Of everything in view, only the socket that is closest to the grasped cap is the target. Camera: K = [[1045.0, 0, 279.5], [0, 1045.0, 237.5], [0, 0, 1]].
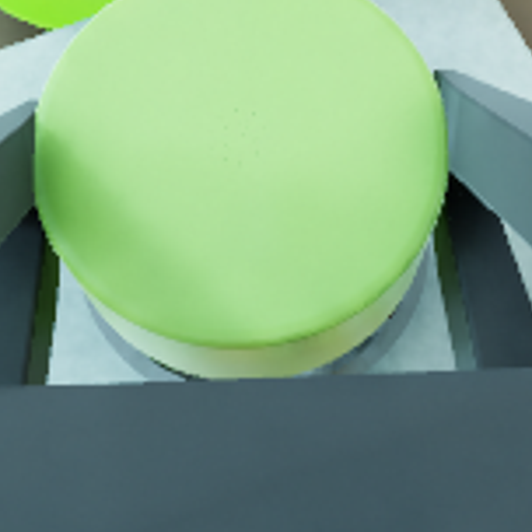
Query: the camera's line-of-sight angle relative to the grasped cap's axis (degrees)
20°

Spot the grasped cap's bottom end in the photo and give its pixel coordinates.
(247, 204)

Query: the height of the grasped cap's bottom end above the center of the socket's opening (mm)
22 mm

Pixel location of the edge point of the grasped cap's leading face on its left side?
(66, 219)

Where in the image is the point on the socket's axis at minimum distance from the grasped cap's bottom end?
(248, 173)

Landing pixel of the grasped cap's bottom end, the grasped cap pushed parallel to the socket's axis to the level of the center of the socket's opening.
(252, 265)

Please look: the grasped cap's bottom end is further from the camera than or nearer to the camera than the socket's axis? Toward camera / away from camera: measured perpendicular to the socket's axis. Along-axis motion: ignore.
Nearer

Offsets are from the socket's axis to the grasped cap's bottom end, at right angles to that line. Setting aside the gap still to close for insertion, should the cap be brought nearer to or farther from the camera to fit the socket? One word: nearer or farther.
farther

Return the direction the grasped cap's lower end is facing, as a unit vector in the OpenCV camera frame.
[0.01, 0.31, 0.95]

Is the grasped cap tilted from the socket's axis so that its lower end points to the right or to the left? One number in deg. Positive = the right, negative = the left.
1

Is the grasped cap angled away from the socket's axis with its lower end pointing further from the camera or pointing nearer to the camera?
Further

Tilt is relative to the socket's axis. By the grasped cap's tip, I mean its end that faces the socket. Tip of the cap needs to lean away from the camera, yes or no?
No

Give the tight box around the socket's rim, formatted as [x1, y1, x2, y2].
[94, 100, 411, 392]
